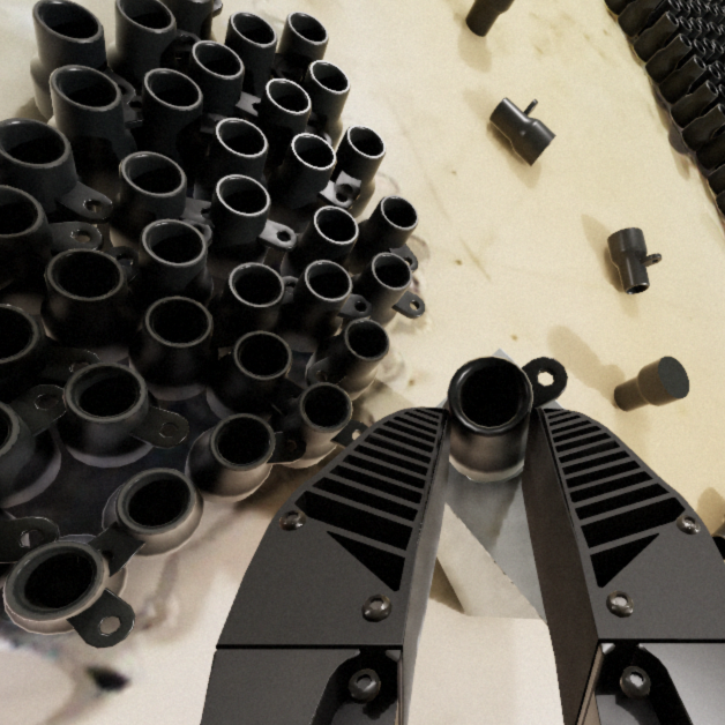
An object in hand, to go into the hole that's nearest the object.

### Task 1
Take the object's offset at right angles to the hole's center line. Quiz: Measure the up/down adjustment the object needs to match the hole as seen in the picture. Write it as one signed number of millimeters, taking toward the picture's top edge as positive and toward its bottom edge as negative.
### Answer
+1 mm
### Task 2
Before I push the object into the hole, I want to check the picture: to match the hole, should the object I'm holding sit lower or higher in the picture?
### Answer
higher
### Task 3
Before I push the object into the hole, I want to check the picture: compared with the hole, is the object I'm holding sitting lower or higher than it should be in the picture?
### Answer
lower
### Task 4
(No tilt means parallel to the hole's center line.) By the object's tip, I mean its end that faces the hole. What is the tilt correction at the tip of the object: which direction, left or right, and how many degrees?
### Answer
Right, 13.7°
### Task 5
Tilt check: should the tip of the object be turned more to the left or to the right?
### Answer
right
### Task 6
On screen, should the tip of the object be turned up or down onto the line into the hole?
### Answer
down
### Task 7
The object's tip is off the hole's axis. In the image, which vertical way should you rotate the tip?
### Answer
Down
